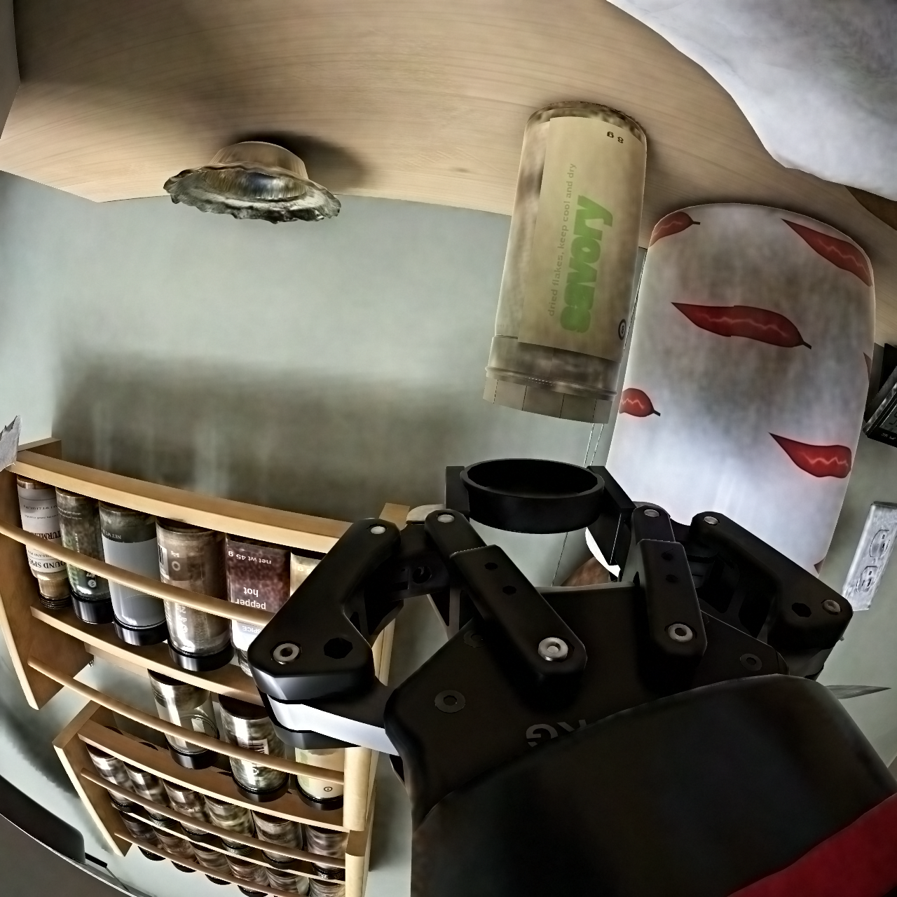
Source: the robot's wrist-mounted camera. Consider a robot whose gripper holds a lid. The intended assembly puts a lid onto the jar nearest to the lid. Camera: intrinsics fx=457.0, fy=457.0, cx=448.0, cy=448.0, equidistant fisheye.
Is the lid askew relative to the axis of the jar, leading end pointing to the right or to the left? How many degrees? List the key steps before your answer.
Leading end at (532, 475)
10 mm back along its center line: (530, 502)
If it were straight, that would be at (526, 502)
The difference has a component of 3.8 px to the right
At about 2.82 px/mm, that's 3.8 / 2.82 = 1.3 mm
Its back end leans asin(1.3 / 10) = 7° that way, so its leading end points to the left
Answer: Left, 7°
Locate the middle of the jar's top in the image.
(546, 409)
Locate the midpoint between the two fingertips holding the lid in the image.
(522, 486)
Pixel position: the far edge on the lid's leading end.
(535, 458)
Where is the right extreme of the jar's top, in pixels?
(608, 422)
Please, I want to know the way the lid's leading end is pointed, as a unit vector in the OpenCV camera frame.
[0.02, -0.98, -0.22]
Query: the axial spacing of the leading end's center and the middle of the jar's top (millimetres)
23.1 mm
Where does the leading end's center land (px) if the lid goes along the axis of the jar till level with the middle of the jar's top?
(545, 409)
